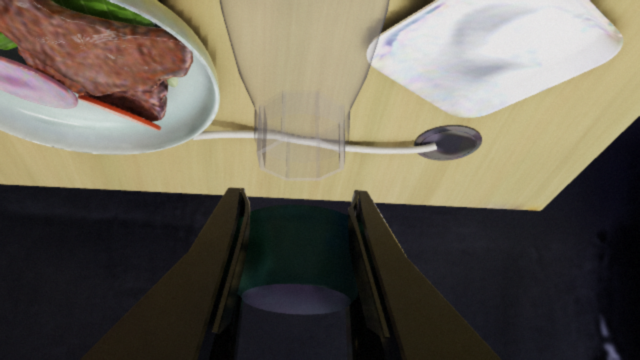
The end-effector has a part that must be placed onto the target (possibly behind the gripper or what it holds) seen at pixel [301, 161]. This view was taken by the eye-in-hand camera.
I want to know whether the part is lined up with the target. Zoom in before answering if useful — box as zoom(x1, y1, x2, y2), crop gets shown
zoom(150, 70, 430, 350)
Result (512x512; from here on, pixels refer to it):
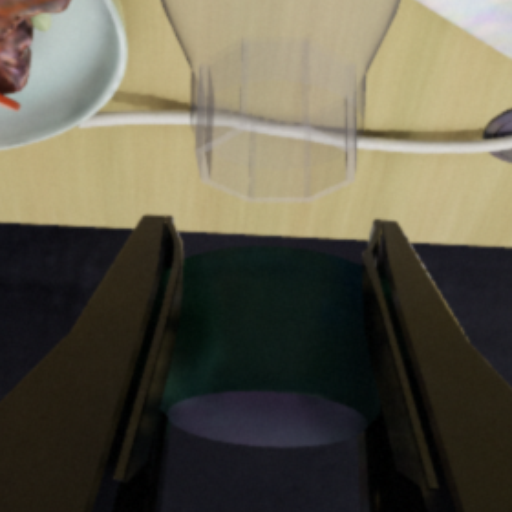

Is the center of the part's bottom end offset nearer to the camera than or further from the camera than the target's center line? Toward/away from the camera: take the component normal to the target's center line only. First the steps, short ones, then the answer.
Leading end at (274, 292), target at (277, 166)
Gap along the axis ≈ 18.8 mm
Pushed straight on, it lands at (276, 176)
Its miss has a component of 9.5 px further from the camera
Scale that way ≈ 3.19 px/mm
Offset = 9.5 / 3.19 = 3.0 mm
So: Further

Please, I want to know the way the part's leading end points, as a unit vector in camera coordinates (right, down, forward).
[0.04, -0.89, 0.45]

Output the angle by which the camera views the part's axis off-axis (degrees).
68 degrees

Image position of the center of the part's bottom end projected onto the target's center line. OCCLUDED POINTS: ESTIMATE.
(275, 284)
